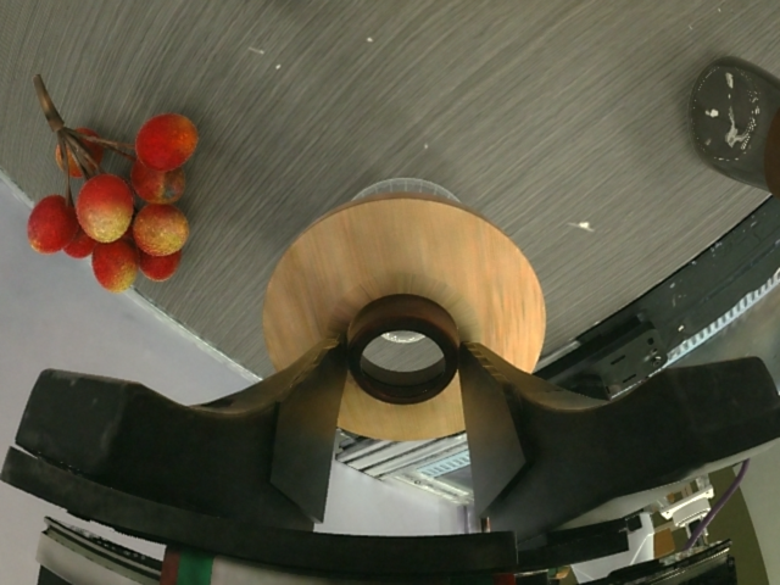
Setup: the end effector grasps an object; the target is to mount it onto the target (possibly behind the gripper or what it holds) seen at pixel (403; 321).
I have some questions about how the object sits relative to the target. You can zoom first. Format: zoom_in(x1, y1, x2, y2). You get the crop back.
zoom_in(210, 110, 650, 550)
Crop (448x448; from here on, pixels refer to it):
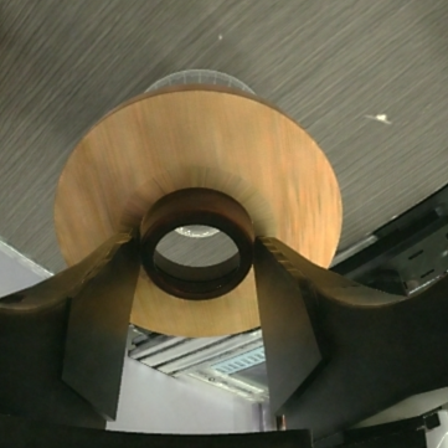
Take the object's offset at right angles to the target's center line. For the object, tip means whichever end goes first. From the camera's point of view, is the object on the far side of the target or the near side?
The near side
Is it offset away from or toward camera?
Toward
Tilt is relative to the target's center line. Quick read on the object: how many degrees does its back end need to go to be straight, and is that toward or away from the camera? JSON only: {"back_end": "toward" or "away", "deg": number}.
{"back_end": "away", "deg": 12}
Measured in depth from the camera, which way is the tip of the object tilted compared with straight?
Away from the camera
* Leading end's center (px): (197, 223)
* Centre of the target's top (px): (197, 215)
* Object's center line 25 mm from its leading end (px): (196, 258)
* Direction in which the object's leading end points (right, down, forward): [0.05, -0.44, 0.90]
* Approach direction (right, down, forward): [0.05, -0.62, 0.78]
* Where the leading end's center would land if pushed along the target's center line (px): (198, 187)
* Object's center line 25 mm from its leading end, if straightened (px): (196, 268)
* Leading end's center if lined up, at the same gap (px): (196, 252)
